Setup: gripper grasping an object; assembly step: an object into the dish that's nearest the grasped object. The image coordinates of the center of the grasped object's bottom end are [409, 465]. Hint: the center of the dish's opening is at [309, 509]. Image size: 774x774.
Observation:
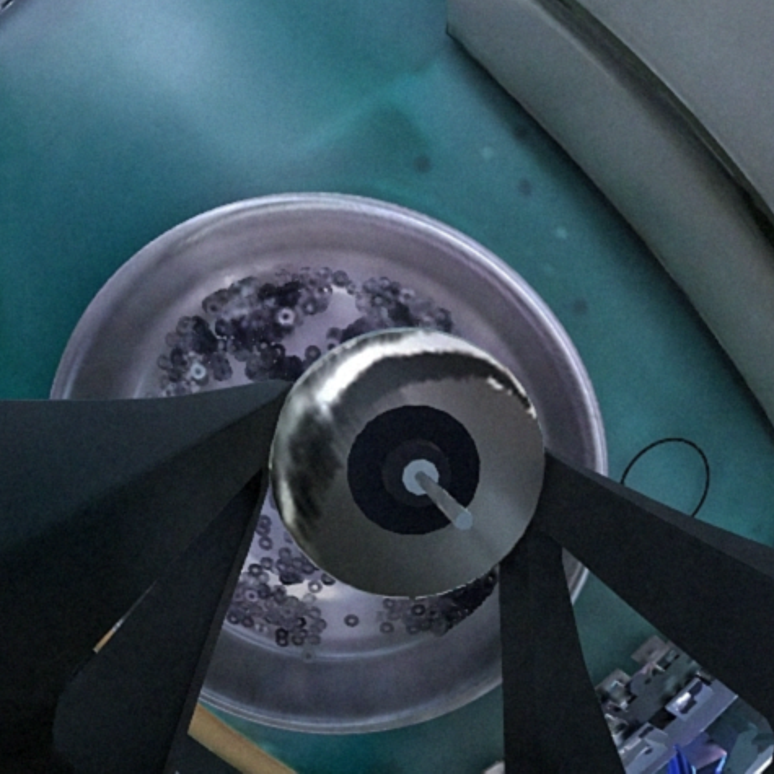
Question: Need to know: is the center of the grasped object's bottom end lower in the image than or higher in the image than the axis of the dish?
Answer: Higher

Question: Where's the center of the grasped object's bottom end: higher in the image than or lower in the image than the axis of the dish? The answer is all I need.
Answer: Higher

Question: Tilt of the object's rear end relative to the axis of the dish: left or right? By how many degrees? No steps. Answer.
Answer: Right, 4°
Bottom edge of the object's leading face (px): [411, 590]
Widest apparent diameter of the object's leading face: 267 px
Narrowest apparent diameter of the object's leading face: 259 px
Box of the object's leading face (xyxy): [271, 329, 536, 590]

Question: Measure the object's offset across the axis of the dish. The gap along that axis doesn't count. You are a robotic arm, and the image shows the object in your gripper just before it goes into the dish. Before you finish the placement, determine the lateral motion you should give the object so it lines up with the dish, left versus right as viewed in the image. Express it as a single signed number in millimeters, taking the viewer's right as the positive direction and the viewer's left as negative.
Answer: -18.6 mm

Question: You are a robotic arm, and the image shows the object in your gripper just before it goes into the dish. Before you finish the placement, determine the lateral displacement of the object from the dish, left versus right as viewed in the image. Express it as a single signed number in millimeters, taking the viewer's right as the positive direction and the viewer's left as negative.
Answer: +18.6 mm
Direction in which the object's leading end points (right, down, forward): [-0.18, 0.18, 0.97]
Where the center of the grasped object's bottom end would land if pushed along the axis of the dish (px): [397, 430]

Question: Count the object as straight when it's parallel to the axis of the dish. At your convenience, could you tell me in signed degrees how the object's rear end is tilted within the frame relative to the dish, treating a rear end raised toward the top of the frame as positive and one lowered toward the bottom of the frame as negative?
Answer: +5°
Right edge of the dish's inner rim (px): [593, 495]
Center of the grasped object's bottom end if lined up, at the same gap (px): [286, 570]
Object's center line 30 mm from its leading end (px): [459, 516]
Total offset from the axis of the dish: 25.3 mm
